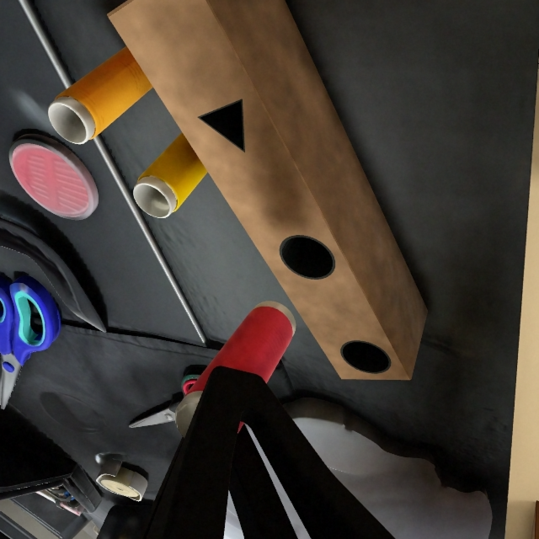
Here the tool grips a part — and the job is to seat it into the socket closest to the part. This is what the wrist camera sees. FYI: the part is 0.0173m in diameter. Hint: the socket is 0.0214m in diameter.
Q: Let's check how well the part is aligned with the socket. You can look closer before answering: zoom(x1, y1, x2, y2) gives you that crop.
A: zoom(150, 190, 420, 460)
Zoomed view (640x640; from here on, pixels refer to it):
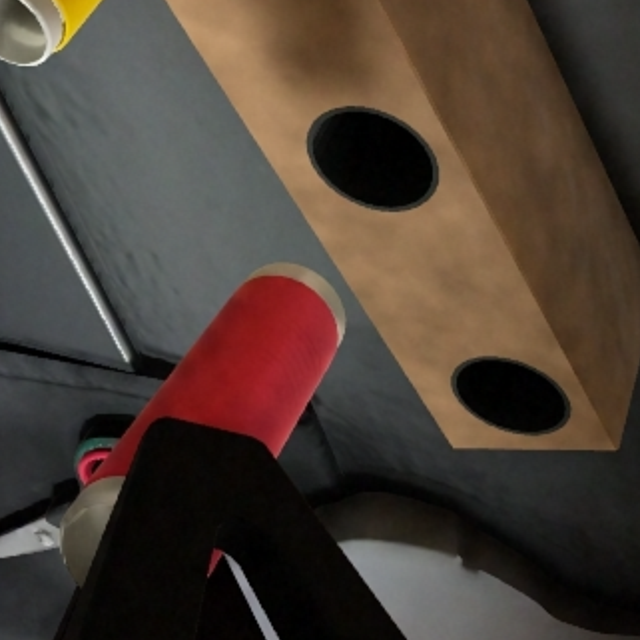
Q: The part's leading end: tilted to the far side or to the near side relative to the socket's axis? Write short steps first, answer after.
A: If it were straight, the part would be seen about 55° from end-on
It's seen about 35° from end-on
Its rear end leans 55 - 35 = 20° to the near side, so its leading end points to the far side
Answer: Far side
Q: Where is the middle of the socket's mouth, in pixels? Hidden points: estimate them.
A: [371, 160]
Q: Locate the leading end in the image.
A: [292, 312]
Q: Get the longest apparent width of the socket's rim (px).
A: 127 px
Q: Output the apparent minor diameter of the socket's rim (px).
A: 86 px
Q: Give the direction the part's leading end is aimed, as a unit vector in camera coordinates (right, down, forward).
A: [0.32, -0.39, 0.86]
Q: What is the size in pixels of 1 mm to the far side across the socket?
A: 4.0
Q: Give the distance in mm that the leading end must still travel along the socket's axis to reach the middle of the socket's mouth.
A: 34.7 mm
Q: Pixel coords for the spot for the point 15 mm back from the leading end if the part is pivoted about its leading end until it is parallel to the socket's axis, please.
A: [253, 390]
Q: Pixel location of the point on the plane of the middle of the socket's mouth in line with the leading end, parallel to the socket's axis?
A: [368, 159]
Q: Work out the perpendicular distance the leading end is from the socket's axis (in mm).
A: 0.6 mm
